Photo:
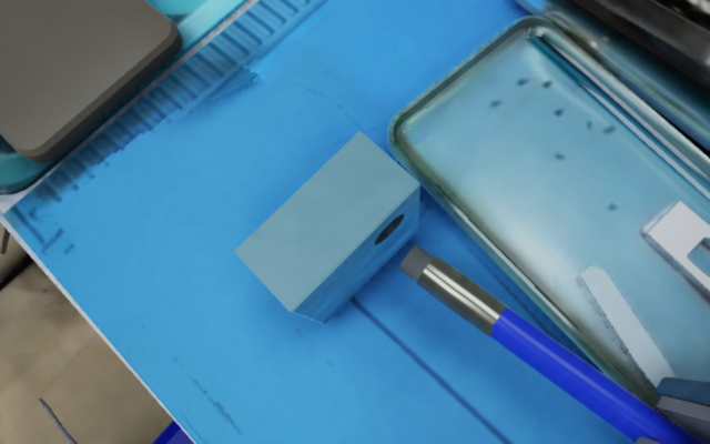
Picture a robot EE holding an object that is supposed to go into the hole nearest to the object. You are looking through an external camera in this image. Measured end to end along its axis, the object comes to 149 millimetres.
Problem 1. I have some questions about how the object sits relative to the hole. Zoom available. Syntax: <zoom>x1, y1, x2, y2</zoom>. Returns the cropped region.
<zoom>360, 180, 540, 360</zoom>
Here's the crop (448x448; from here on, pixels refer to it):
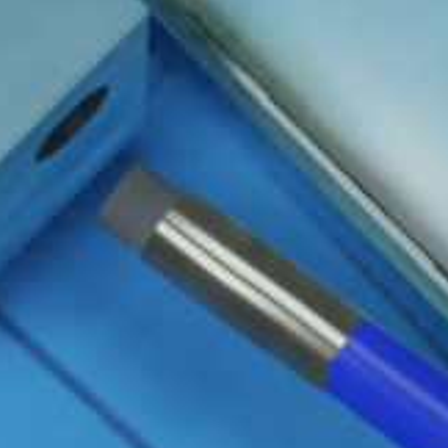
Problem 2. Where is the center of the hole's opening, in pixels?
(72, 124)
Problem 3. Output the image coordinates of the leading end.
(117, 191)
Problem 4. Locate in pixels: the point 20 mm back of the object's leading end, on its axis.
(277, 306)
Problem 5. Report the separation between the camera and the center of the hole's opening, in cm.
12.4 cm
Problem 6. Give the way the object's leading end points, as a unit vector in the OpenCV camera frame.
[-0.78, -0.56, 0.28]
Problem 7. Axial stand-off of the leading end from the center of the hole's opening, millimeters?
7.2 mm
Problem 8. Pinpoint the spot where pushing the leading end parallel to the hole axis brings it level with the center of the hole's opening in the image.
(69, 145)
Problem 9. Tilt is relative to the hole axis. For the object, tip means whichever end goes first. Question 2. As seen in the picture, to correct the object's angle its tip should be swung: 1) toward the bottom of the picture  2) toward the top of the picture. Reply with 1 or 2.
2
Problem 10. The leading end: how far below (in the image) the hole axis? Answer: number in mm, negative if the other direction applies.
1.8
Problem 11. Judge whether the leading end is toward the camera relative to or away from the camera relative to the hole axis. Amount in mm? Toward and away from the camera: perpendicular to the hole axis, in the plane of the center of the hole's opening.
6.4 mm away
